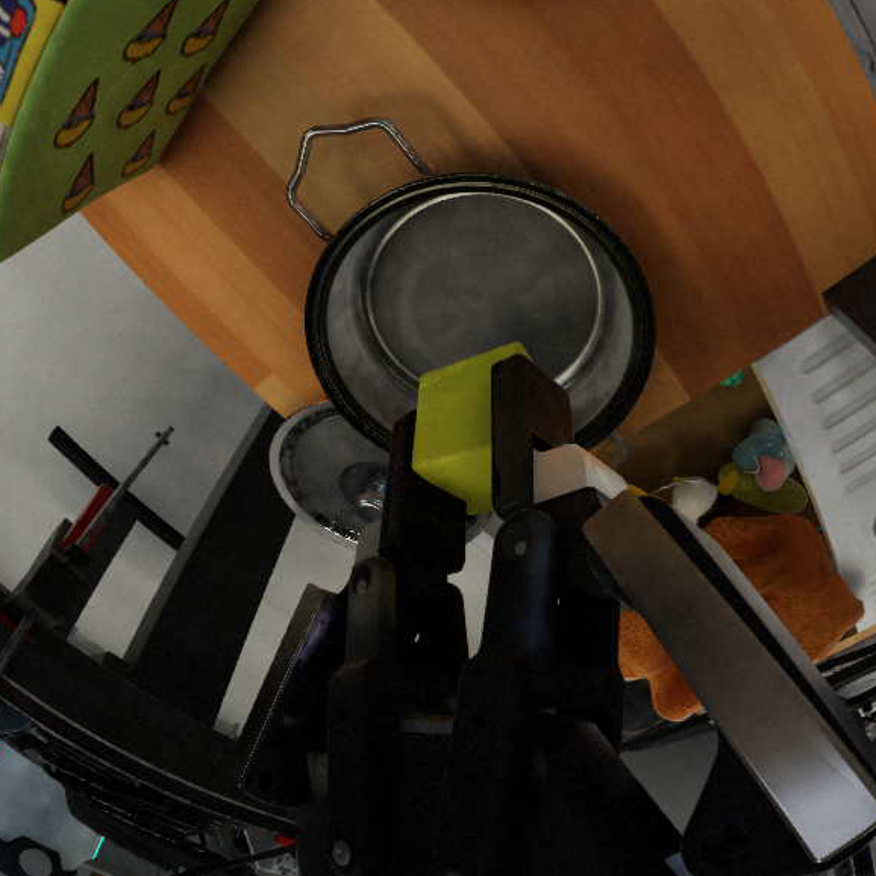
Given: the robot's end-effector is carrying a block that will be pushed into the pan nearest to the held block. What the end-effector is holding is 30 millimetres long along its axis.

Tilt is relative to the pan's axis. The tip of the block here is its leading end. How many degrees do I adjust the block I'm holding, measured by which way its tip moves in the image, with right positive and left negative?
5.0°

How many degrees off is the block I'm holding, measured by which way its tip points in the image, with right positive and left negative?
-5.0°

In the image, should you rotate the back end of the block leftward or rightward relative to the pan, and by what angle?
Leftward, 5.0°

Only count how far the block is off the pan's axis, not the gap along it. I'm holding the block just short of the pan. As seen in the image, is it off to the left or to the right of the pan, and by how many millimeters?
To the right, 5.4 mm

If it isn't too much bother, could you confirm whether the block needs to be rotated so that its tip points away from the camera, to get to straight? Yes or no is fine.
Yes

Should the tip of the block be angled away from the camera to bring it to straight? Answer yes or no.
yes

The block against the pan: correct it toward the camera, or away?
toward the camera

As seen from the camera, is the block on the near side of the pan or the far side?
far
